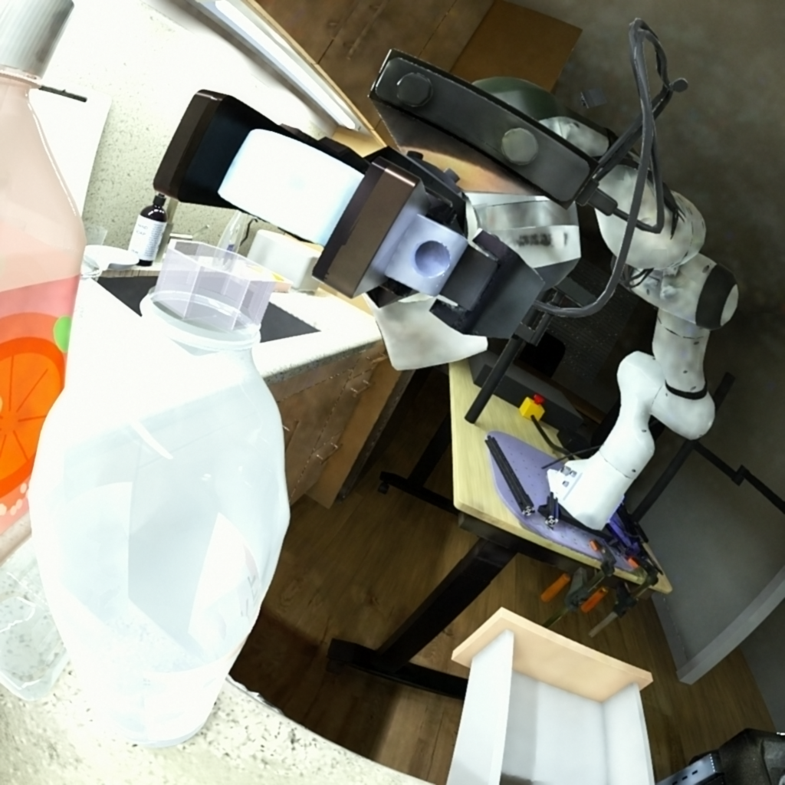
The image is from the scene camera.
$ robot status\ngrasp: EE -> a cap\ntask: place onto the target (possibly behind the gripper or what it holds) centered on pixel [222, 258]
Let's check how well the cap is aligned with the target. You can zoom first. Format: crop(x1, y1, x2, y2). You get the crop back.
crop(140, 110, 450, 420)
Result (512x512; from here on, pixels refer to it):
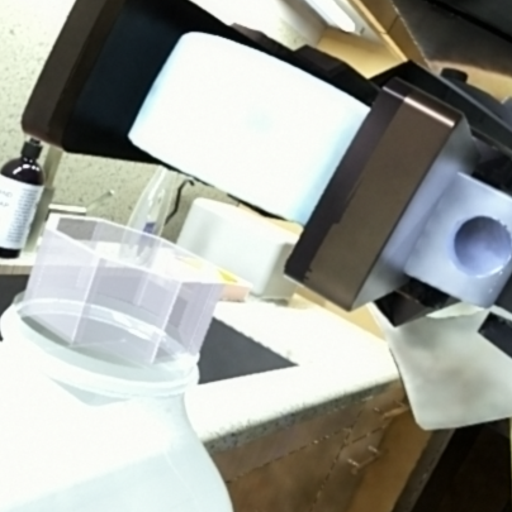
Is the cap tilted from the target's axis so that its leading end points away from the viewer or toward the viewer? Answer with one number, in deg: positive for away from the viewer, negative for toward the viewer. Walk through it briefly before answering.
If it were straight, the cap would be seen about 87° from end-on
It's seen about 86° from end-on
Its back end leans 87 - 86 = 1° toward the viewer, so its leading end points away from the viewer
=> +1
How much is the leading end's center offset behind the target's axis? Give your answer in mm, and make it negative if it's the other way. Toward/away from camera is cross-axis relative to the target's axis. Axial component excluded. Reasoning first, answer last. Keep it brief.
Leading end at (247, 188), target at (135, 246)
Gap along the axis ≈ 12.8 mm
Pushed straight on, it lands at (207, 281)
Its miss has a component of 9.3 px toward the viewer
Scale that way ≈ 1.51 px/mm
Offset = 9.3 / 1.51 = 6.2 mm
=> -6.2
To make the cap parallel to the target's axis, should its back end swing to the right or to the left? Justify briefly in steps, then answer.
Leading end at (247, 188)
10 mm back along its center line: (285, 117)
If it were straight, that would be at (281, 115)
The difference has a component of 3.9 px to the right
At about 8.06 px/mm, that's 3.9 / 8.06 = 0.5 mm
Its back end leans asin(0.5 / 10) = 3° that way, so its leading end points to the left
=> Left
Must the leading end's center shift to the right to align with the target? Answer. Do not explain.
No
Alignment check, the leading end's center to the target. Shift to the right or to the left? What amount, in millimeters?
10.7 mm left
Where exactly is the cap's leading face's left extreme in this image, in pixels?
(128, 137)
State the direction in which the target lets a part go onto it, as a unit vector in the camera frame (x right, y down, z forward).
[-0.44, 0.84, 0.32]
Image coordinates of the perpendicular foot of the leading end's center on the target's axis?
(171, 156)
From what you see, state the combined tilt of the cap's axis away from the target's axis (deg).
3
